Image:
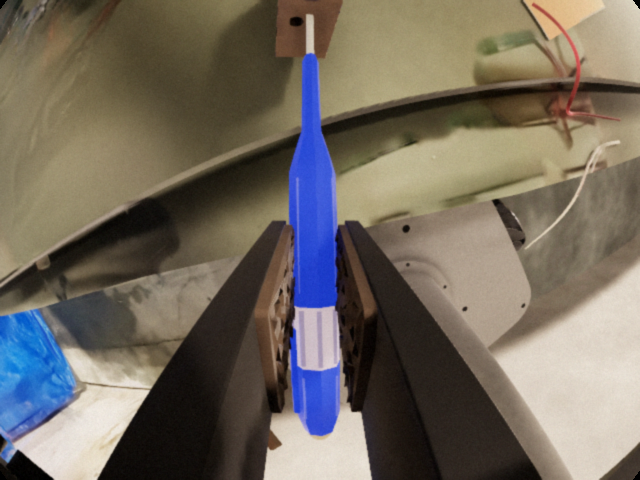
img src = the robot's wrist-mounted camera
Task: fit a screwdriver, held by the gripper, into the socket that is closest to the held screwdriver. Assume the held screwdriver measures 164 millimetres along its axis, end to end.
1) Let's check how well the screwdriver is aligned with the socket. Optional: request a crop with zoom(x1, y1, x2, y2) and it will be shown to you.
zoom(260, 0, 360, 100)
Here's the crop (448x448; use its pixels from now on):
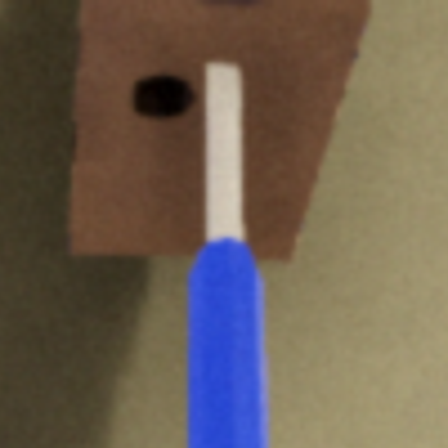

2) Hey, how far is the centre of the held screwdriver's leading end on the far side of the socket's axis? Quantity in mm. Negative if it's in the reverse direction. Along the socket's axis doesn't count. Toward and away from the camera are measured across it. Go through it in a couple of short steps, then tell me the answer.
Leading end at (223, 64), socket at (161, 97)
Gap along the axis ≈ 0.4 mm
Pushed straight in, it lands at (222, 62)
Its miss has a component of 33.5 px nearer to the camera
Scale that way ≈ 6.83 px/mm
Offset = 33.5 / 6.83 = 4.9 mm
Answer: -4.9

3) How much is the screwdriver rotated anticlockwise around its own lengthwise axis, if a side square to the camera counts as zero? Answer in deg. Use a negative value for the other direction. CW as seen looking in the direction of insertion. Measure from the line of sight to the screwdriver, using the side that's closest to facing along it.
-8

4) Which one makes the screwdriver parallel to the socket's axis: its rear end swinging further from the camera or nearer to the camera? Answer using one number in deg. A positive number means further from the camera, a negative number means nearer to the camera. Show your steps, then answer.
If it were straight, the screwdriver would be seen about 42° from end-on
It's seen about 39° from end-on
Its rear end leans 42 - 39 = 3° nearer to the camera, so its leading end points further from the camera
Answer: 3

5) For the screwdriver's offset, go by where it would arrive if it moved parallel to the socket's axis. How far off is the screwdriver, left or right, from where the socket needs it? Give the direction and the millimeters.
6.0 mm right

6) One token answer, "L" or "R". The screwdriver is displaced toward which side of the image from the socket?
R
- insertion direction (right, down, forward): [-0.03, -1.00, 0.01]
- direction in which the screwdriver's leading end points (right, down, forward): [-0.03, -1.00, 0.06]
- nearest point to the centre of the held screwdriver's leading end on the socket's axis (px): (161, 99)
